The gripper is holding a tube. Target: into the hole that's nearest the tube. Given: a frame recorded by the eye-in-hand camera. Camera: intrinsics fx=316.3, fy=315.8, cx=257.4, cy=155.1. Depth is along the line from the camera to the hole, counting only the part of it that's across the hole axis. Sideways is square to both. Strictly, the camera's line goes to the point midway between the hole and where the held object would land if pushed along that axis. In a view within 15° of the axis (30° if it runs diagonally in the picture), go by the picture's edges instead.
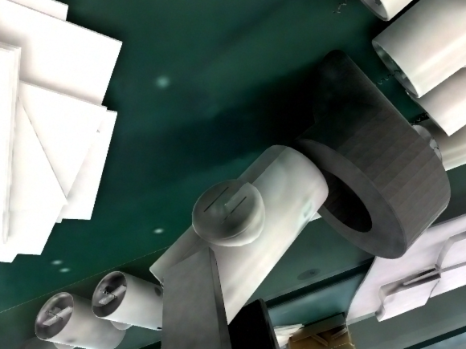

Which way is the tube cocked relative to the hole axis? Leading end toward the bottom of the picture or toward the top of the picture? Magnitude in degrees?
8° up
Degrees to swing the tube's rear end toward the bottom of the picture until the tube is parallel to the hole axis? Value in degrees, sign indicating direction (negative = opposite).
-8
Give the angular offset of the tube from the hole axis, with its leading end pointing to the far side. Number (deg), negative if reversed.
+7
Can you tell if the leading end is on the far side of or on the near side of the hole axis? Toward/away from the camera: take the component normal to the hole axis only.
Far side
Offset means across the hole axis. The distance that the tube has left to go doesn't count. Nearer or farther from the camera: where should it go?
nearer
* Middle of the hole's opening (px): (337, 200)
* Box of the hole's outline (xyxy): [308, 167, 371, 232]
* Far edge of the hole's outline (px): (325, 207)
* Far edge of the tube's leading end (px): (288, 184)
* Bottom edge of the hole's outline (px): (367, 232)
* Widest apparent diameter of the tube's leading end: 74 px
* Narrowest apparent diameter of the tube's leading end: 34 px
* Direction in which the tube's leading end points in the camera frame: [0.64, -0.65, 0.42]
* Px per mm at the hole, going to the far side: 0.7
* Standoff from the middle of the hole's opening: 0.0043 m
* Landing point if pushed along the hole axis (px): (302, 167)
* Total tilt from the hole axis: 10°
